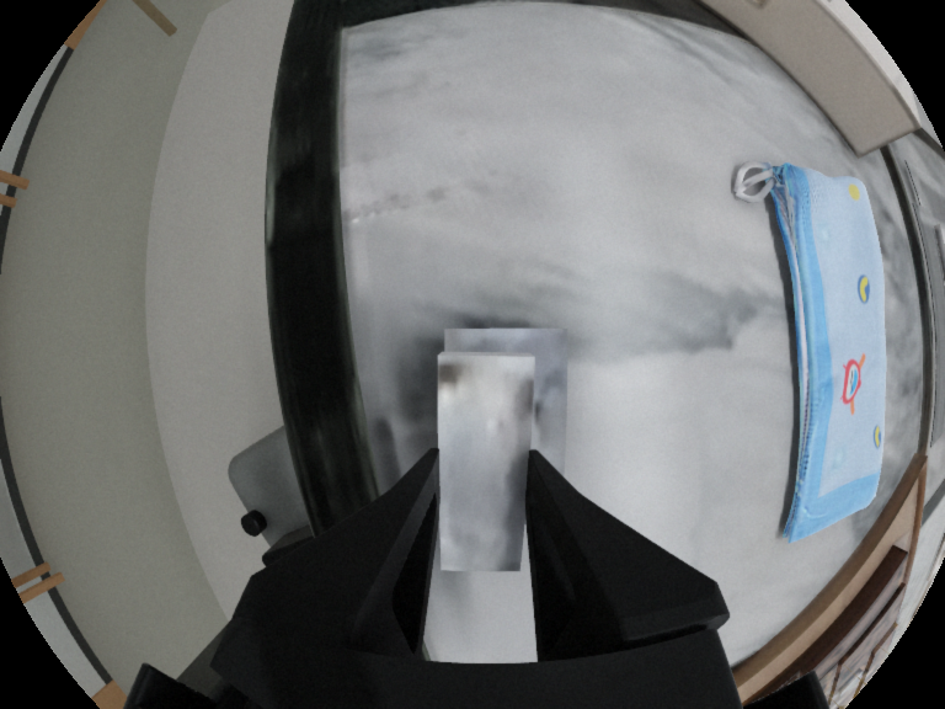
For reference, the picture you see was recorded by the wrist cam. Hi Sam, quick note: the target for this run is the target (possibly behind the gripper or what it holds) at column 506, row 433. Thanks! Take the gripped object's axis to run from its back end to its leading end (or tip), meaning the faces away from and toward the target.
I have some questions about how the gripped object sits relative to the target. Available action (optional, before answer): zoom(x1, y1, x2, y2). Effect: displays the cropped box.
zoom(180, 239, 650, 709)
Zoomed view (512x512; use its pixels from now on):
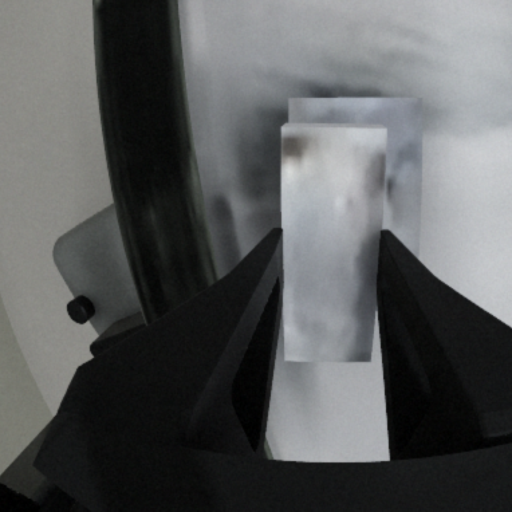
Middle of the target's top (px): [356, 211]
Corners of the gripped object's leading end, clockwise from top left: [285, 122], [381, 124], [367, 342], [288, 340]
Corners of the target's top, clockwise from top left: [287, 96], [423, 96], [415, 309], [291, 312]
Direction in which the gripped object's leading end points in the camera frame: [0.02, -0.10, 0.99]
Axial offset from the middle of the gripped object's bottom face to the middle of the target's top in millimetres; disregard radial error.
Unclear when looking along the axis: roughly 1 to 16 mm. A look from the side would help.
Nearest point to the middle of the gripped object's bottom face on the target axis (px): [358, 217]
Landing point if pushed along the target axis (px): [330, 238]
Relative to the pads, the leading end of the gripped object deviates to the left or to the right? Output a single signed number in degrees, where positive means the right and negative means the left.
0
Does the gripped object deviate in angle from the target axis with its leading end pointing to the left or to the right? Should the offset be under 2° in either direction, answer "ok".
ok
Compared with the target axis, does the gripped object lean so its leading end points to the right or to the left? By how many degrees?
Right, 1°
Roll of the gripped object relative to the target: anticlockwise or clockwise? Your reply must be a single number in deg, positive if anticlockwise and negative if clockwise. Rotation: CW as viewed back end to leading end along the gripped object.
-1
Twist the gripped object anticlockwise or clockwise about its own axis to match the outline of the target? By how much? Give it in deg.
Anticlockwise, 1°
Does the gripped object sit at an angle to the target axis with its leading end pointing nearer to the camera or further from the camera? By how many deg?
Nearer, 5°
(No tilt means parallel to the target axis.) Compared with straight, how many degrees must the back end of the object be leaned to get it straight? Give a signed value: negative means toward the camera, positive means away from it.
-5°
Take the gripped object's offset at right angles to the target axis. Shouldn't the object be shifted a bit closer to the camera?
Yes
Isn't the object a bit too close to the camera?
No
